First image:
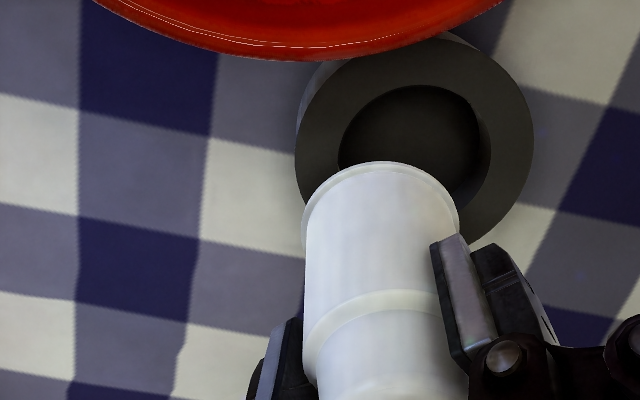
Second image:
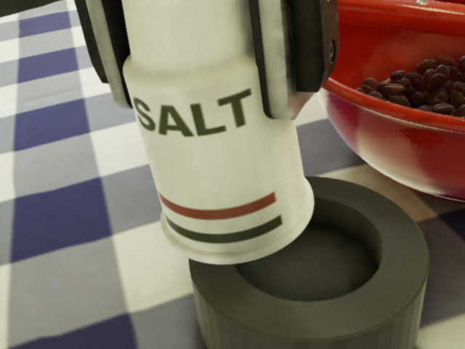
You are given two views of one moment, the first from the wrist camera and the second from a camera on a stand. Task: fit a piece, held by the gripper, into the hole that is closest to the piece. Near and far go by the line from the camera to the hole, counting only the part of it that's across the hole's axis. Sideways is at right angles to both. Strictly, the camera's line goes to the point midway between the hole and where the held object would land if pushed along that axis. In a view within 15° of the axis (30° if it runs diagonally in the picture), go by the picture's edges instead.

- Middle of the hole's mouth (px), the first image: (414, 160)
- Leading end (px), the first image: (378, 229)
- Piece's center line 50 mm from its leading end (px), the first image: (395, 358)
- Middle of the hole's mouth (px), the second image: (305, 243)
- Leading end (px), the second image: (237, 211)
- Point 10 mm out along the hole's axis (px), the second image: (304, 218)
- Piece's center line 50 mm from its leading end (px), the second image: (201, 55)
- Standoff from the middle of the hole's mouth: 13.0 mm
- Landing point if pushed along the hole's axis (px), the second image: (241, 244)
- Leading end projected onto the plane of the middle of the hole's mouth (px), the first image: (374, 209)

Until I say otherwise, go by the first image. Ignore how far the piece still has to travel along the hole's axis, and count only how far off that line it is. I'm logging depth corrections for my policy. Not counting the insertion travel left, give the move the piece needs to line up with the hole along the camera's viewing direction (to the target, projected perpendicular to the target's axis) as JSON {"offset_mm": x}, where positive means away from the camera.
{"offset_mm": -11.2}

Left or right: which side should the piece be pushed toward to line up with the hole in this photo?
right

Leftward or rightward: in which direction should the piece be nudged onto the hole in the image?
Rightward

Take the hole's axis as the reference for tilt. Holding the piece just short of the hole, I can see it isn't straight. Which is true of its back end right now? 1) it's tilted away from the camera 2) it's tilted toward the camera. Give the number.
1

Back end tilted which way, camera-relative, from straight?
Away from the camera.
